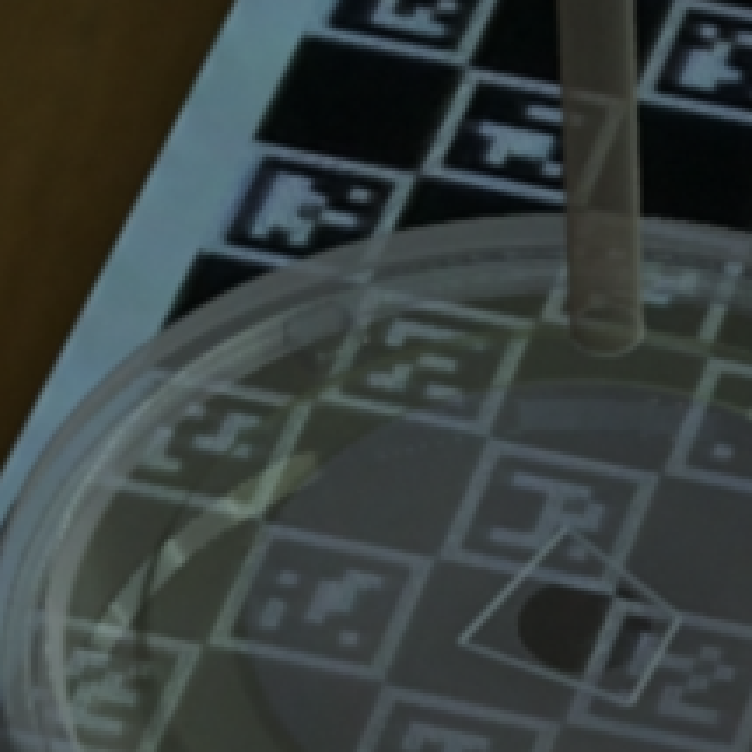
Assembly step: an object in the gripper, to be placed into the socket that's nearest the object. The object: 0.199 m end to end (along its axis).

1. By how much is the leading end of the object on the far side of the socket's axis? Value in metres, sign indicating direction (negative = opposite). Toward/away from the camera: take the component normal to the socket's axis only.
0.0007
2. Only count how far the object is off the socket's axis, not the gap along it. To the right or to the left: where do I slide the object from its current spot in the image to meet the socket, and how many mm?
To the left, 1.8 mm
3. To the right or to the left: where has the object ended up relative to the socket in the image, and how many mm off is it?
To the right, 1.8 mm
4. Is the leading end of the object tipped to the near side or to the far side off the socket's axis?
far side
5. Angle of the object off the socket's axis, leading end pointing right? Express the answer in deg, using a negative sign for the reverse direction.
4
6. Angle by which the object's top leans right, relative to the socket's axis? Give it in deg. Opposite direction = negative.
-4
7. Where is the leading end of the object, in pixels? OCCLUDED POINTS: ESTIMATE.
(606,330)
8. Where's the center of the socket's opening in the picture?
(567,612)
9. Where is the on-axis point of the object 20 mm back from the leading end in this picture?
(600,149)
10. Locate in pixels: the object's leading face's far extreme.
(607,304)
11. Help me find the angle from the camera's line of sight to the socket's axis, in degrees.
44
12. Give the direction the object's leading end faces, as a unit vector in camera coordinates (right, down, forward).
[0.04, 0.68, 0.73]
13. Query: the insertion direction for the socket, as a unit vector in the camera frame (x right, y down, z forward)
[-0.03, 0.70, 0.71]
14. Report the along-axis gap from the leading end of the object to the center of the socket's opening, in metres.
0.0316
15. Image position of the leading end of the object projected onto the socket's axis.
(583,335)
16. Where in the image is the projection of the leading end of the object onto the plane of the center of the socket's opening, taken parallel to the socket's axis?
(590,607)
